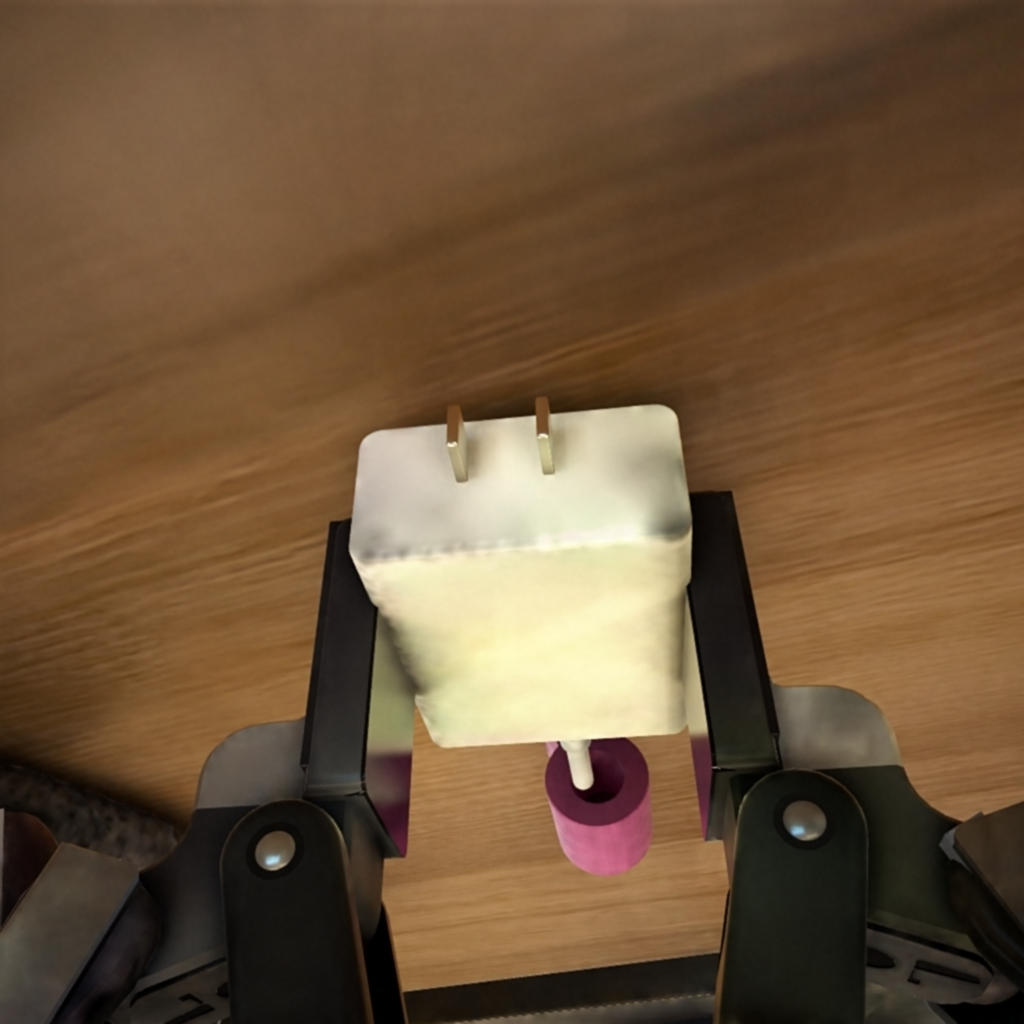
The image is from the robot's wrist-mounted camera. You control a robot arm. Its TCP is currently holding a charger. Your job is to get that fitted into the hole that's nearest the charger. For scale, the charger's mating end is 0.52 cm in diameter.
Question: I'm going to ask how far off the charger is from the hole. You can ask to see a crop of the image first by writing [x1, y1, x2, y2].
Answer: [470, 690, 680, 900]
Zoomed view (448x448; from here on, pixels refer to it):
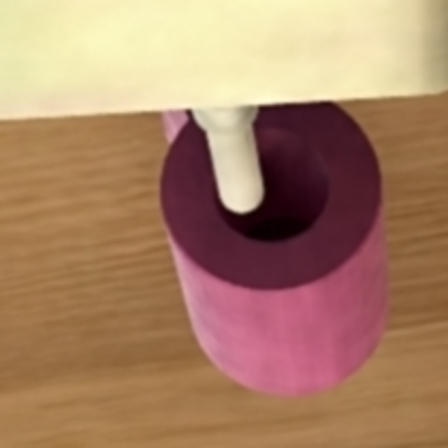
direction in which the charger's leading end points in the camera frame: [0.13, 0.61, 0.79]
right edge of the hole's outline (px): [328, 173]
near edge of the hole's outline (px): [280, 240]
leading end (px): [241, 191]
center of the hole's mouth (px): [269, 184]
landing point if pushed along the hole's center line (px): [246, 214]
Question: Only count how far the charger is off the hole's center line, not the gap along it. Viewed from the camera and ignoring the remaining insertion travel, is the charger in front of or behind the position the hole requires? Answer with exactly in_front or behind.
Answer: in_front
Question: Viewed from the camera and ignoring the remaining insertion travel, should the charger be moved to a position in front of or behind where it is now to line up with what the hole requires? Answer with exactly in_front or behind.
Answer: behind
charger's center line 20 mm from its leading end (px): [222, 87]
